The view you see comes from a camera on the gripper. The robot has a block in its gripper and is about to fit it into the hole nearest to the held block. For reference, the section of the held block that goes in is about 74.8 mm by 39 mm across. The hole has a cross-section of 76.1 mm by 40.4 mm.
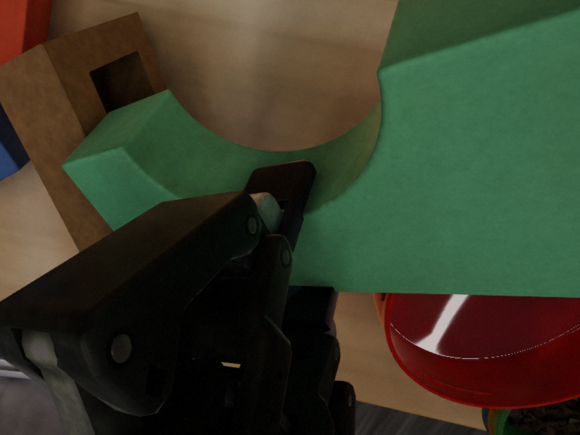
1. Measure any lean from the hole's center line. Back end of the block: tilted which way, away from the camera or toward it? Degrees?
Toward the camera, 4°
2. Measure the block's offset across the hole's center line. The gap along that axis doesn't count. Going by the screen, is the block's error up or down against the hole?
The error is down on the screen.
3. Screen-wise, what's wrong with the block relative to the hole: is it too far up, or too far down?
It's too far down on the screen.
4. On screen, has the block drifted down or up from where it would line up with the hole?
Down
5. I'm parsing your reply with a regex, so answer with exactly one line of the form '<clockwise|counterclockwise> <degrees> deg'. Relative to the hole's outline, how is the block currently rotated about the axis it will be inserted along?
counterclockwise 13 deg
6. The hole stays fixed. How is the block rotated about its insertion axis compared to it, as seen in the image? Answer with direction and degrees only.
counterclockwise 13 degrees
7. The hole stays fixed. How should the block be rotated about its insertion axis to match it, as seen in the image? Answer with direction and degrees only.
clockwise 13 degrees
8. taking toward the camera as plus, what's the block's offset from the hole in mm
+25.2 mm
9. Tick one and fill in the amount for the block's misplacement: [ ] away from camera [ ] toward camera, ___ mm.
Toward camera, 25.2 mm
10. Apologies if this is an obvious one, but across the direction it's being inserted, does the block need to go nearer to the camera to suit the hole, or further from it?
further
